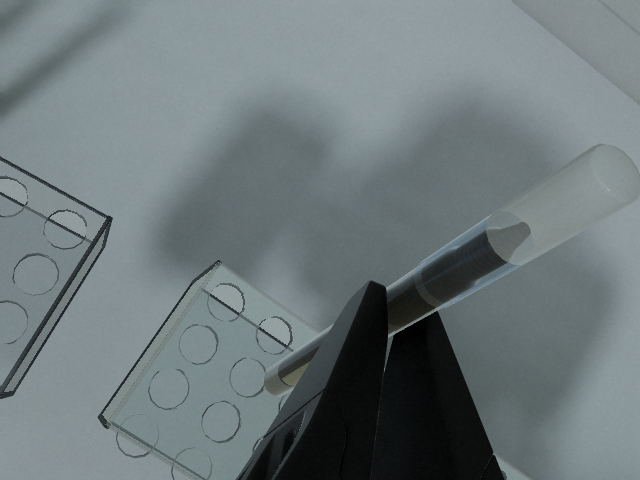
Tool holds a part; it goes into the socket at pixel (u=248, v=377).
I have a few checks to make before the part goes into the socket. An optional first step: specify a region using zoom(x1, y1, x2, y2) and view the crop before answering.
zoom(210, 310, 350, 450)
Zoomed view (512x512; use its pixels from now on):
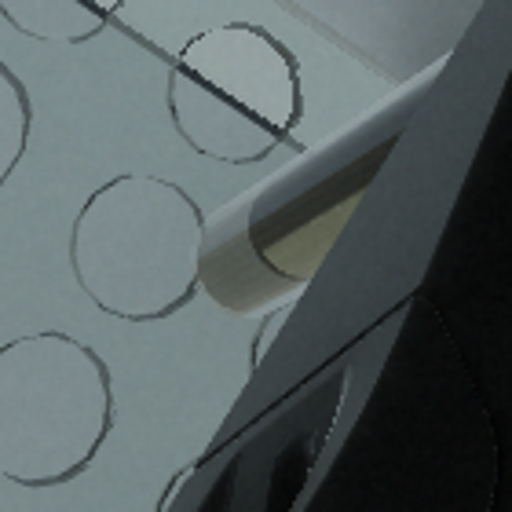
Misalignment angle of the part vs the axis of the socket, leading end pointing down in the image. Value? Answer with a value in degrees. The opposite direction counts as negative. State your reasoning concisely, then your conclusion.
Leading end at (242, 262)
20 mm back along its center line: (338, 203)
If it were straight, that would be at (316, 261)
The difference has a component of 58.2 px up in the image
At about 13.34 px/mm, that's 58.2 / 13.34 = 4.4 mm
Its rear end leans asin(4.4 / 20) = 13° that way, so its leading end points down in the image
Answer: 13
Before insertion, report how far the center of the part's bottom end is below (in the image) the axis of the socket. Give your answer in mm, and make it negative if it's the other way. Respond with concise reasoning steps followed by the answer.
Leading end at (242, 262), socket at (142, 246)
Gap along the axis ≈ 5.4 mm
Pushed straight in, it lands at (225, 262)
Its miss has a component of 16.3 px down in the image
Scale that way ≈ 11.96 px/mm
Offset = 16.3 / 11.96 = 1.4 mm
Answer: 1.4
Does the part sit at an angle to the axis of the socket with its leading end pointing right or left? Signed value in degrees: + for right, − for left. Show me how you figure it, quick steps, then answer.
Leading end at (242, 262)
20 mm back along its center line: (338, 203)
If it were straight, that would be at (316, 261)
The difference has a component of 23.7 px right
At about 12.41 px/mm, that's 23.7 / 12.41 = 1.9 mm
Its rear end leans asin(1.9 / 20) = 5° that way, so its leading end points left
Answer: -5
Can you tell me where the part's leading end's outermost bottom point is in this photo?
(246, 320)
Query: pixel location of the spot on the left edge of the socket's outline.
(73, 245)
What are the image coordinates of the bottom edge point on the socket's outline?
(140, 317)
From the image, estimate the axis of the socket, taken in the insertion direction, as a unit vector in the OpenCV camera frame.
[-0.34, 0.21, 0.92]
